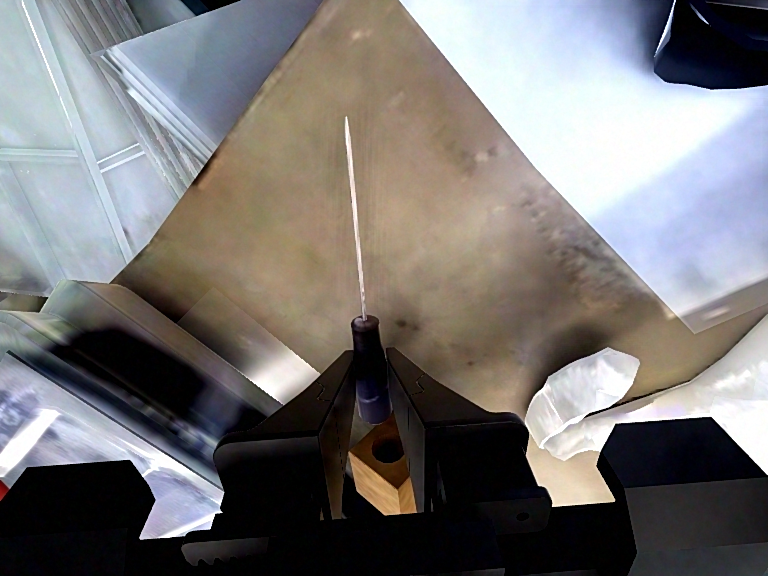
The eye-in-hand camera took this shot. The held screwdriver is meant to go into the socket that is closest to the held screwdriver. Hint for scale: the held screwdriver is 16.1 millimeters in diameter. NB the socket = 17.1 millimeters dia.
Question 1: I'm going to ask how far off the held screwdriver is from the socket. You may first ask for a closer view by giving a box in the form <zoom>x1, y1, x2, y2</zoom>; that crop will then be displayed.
<zoom>280, 310, 470, 500</zoom>
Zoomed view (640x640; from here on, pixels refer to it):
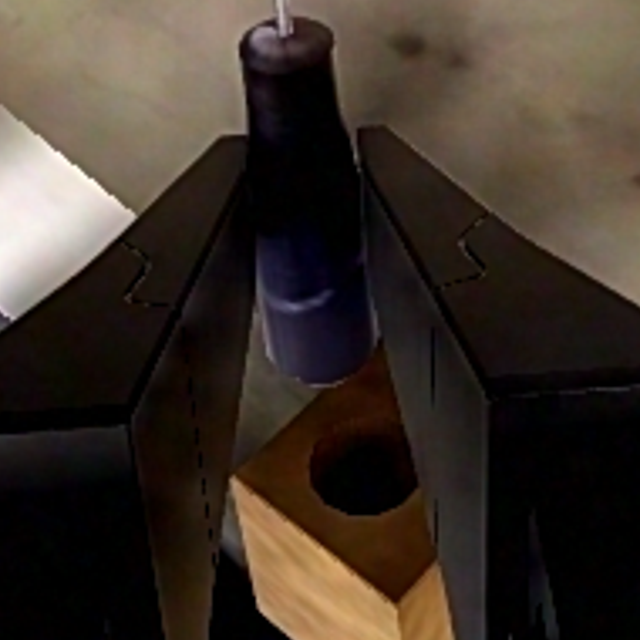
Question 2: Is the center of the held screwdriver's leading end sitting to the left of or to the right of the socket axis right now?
left
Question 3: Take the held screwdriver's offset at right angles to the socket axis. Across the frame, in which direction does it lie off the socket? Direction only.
left
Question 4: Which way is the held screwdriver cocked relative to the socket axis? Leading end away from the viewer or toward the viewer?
toward
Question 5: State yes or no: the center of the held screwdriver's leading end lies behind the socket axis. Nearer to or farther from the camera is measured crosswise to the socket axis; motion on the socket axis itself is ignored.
yes
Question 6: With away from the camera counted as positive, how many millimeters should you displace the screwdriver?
-5 mm
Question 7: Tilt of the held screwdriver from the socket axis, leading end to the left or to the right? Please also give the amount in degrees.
left, 1.0 degrees
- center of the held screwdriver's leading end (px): (324, 360)
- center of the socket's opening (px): (366, 464)
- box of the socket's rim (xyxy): [309, 416, 423, 515]
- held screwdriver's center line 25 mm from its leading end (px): (309, 230)
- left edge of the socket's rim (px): (308, 472)
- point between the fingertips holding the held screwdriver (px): (313, 151)
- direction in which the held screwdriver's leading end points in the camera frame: [0.07, 0.85, 0.52]
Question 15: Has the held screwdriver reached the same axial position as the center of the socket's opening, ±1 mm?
no
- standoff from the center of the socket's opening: 18 mm
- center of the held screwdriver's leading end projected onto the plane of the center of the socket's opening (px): (335, 439)
